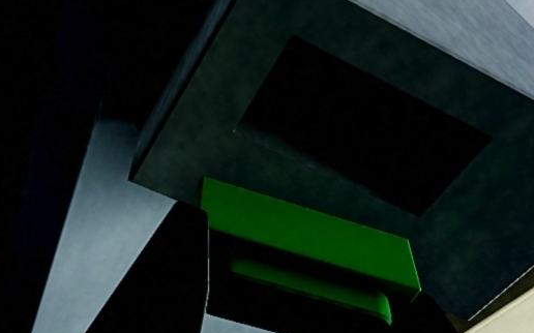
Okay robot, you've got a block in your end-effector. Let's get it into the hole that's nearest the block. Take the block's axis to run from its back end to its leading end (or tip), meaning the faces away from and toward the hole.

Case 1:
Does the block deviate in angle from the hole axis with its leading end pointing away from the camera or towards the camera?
towards
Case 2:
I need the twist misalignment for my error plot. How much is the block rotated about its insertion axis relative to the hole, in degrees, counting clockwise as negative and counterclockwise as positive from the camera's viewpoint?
7.6°
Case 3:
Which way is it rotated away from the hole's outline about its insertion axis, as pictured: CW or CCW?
CCW
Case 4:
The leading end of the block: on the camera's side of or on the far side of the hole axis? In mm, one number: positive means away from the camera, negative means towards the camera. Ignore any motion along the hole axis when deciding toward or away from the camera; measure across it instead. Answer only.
6
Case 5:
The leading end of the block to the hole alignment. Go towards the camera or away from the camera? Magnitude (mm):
towards, 6 mm
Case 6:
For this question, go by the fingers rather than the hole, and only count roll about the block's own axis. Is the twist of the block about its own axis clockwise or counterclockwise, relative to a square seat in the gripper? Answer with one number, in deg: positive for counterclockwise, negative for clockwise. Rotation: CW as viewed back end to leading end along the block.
5.7
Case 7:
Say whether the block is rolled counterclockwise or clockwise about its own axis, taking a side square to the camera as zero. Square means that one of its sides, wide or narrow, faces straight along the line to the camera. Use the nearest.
clockwise
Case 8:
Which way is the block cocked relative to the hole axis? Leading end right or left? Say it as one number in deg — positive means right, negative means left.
0.9
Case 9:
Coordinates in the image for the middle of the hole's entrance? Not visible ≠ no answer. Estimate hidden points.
(362, 134)
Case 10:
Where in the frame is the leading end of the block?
(290, 239)
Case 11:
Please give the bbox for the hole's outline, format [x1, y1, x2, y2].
[228, 34, 496, 217]
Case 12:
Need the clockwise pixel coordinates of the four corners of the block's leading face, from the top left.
(201, 173), (412, 238), (367, 295), (171, 239)
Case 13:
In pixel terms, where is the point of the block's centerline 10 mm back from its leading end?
(291, 299)
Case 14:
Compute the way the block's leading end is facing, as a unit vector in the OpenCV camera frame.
[0.05, -0.63, 0.78]
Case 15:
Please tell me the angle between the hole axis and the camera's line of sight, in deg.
36.8 degrees
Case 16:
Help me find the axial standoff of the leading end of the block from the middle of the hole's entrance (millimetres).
14 mm
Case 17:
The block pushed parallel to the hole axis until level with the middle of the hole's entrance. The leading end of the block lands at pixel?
(287, 174)
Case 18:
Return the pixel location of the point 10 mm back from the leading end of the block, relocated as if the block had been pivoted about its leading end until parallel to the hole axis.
(292, 297)
